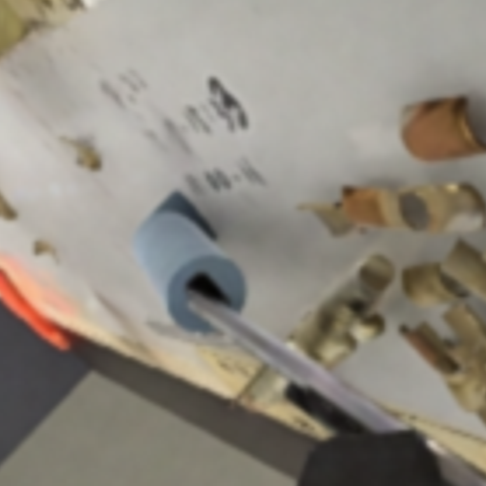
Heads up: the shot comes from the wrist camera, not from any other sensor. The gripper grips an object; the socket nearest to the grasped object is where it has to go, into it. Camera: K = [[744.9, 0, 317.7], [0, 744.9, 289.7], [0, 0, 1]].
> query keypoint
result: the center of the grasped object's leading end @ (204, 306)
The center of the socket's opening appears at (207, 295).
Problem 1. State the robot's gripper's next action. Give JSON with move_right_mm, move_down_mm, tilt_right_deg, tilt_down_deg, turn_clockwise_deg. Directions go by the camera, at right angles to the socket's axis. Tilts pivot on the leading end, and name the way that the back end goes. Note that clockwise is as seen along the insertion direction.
{"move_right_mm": 1.6, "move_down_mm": -1.6, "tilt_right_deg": -8, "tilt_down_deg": 2, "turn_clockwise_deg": 8}
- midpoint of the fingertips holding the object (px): (416, 453)
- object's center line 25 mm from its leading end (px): (249, 337)
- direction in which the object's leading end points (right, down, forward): [-0.51, -0.24, 0.83]
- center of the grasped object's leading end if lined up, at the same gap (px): (210, 299)
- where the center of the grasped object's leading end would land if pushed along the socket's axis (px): (201, 302)
